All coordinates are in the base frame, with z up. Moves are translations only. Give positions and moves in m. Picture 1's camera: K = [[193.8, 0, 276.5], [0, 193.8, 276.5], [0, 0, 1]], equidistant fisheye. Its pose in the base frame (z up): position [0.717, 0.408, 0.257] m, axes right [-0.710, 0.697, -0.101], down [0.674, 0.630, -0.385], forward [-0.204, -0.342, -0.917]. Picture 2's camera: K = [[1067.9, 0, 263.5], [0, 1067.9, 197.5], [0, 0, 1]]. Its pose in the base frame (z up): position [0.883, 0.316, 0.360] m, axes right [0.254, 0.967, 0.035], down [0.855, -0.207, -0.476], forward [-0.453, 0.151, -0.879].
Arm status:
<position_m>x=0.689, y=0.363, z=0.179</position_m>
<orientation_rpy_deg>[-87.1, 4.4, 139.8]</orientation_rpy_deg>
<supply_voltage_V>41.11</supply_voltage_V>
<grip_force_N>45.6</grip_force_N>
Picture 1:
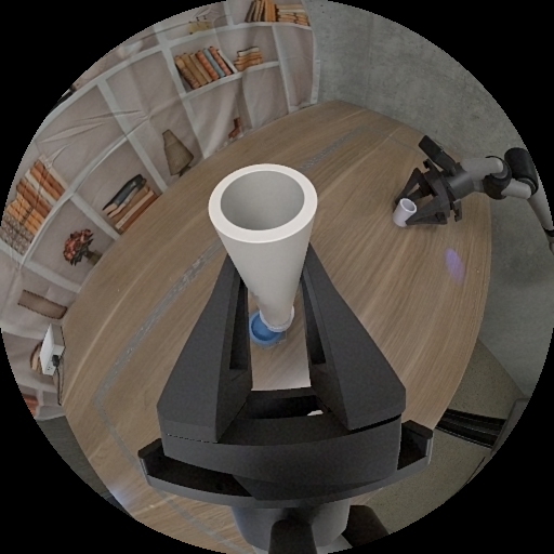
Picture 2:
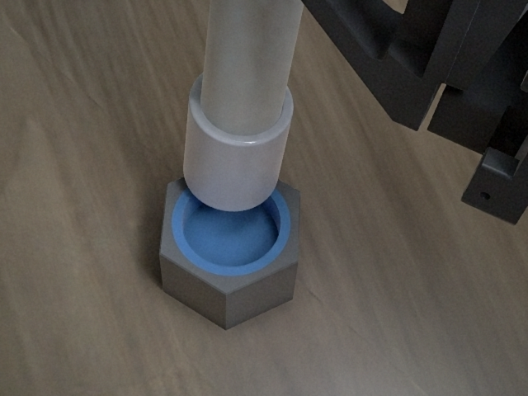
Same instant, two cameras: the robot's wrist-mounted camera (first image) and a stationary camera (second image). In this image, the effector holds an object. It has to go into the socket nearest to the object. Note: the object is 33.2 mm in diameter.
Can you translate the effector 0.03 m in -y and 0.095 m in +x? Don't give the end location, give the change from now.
x=0.095, y=-0.030, z=0.000
